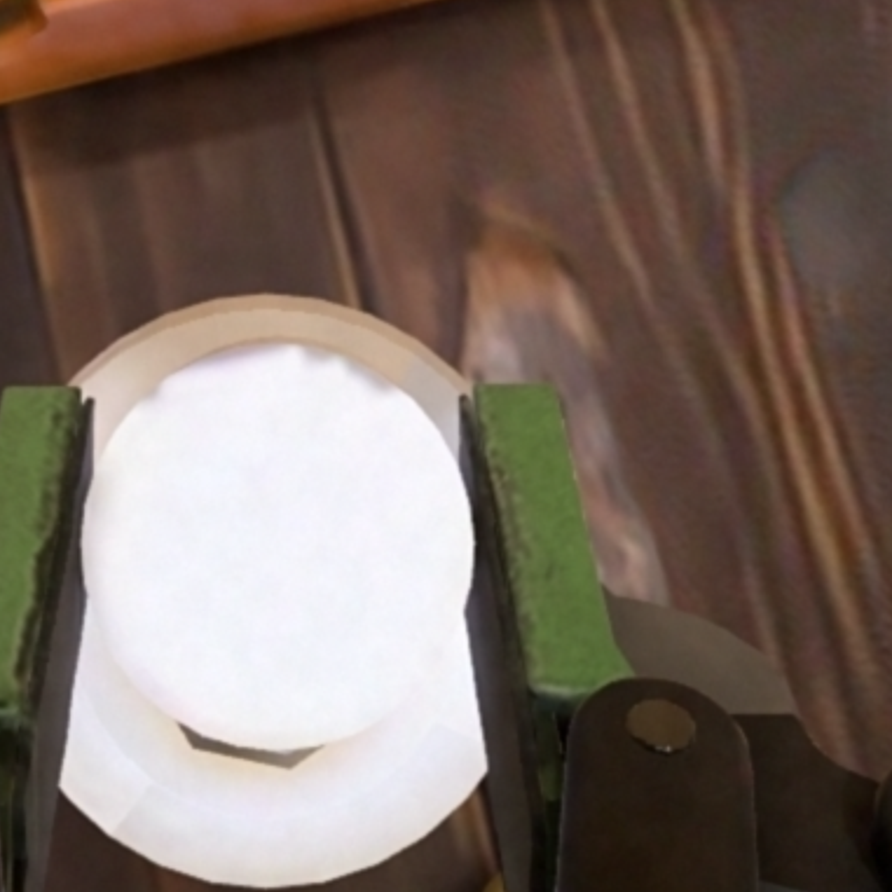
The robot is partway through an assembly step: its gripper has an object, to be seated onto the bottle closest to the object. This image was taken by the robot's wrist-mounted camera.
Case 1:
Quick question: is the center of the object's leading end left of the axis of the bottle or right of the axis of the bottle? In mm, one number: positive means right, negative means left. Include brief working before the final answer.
Leading end at [280, 512], bottle at [264, 634]
Gap along the axis ≈ 25.2 mm
Pushed straight on, it lands at [279, 498]
Its miss has a component of 15.5 px right
Scale that way ≈ 9.21 px/mm
Offset = 15.5 / 9.21 = 1.7 mm
Final answer: +1.7
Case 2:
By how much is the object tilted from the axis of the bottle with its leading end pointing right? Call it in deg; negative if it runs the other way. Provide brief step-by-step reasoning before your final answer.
Leading end at [280, 512]
20 mm back along its center line: [276, 545]
If it were straight, that would be at [281, 527]
The difference has a component of 4.8 px left
At about 12.0 px/mm, that's 4.8 / 12.0 = 0.4 mm
Its rear end leans asin(0.4 / 20) = 1° that way, so its leading end points right
Final answer: +1
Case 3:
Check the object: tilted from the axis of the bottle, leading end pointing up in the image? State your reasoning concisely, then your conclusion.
Leading end at [280, 512]
20 mm back along its center line: [276, 545]
If it were straight, that would be at [281, 527]
The difference has a component of 18.7 px down in the image
At about 12.55 px/mm, that's 18.7 / 12.55 = 1.5 mm
Its rear end leans asin(1.5 / 20) = 4° that way, so its leading end points up in the image
Final answer: Yes
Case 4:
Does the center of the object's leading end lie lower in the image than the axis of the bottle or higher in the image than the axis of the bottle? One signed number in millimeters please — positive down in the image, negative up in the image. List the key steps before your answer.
Leading end at [280, 512], bottle at [264, 634]
Gap along the axis ≈ 25.2 mm
Pushed straight on, it lands at [279, 498]
Its miss has a component of 135.6 px up in the image
Scale that way ≈ 9.67 px/mm
Offset = 135.6 / 9.67 = 14.0 mm
Final answer: -14.0
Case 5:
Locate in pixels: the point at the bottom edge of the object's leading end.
[281, 695]
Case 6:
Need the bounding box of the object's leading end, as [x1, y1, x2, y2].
[108, 336, 453, 694]
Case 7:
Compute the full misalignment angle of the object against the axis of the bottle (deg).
4
